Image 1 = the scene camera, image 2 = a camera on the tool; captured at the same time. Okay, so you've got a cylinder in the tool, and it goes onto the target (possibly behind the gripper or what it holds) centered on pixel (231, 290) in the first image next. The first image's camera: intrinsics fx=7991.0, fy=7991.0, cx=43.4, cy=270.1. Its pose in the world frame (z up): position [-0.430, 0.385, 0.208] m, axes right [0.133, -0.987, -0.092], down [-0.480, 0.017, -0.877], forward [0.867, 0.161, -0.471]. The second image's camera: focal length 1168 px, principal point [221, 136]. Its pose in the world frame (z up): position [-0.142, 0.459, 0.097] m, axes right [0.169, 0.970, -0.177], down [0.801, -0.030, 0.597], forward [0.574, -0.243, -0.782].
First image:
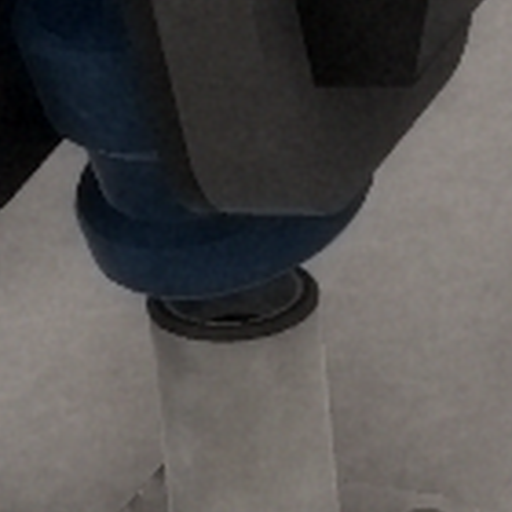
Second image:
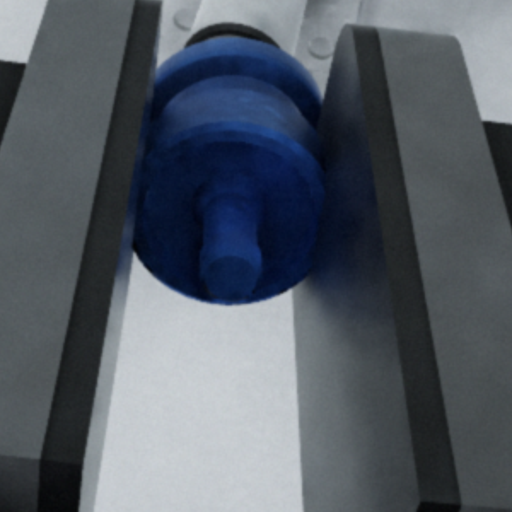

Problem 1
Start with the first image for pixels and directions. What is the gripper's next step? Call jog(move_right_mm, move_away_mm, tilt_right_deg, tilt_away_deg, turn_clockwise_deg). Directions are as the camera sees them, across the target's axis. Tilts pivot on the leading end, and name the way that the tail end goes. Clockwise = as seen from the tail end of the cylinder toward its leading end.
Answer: jog(-0.6, -2.4, 13, 9, 0)
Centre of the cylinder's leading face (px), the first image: [235, 210]
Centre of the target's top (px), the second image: [233, 72]
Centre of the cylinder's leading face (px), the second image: [229, 122]
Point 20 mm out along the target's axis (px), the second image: [180, 249]
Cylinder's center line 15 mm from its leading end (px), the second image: [230, 218]
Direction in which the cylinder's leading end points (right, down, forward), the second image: [0.00, -0.42, 0.91]
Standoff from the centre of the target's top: 3 mm
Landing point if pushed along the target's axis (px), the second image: [236, 99]
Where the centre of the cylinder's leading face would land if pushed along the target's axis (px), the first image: [240, 266]
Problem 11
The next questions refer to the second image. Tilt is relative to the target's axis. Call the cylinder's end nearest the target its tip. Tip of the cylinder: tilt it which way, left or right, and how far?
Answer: 7° to the right
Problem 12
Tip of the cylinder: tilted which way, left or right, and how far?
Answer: 7° to the left
